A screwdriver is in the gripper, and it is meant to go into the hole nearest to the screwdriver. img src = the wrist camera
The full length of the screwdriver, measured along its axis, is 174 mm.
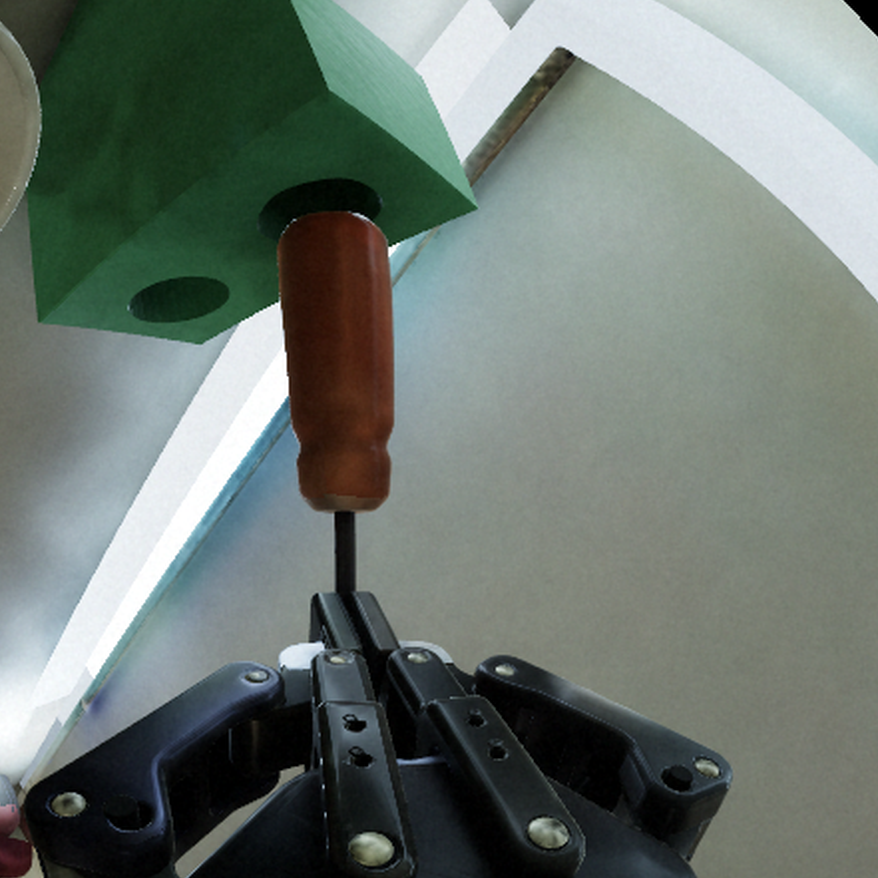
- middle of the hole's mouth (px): (319, 214)
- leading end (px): (331, 233)
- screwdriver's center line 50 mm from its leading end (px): (341, 384)
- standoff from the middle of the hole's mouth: 4.2 mm
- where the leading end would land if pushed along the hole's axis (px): (328, 222)
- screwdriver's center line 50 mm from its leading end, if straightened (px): (368, 382)
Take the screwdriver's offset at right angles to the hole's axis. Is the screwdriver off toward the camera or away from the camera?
away from the camera
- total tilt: 9°
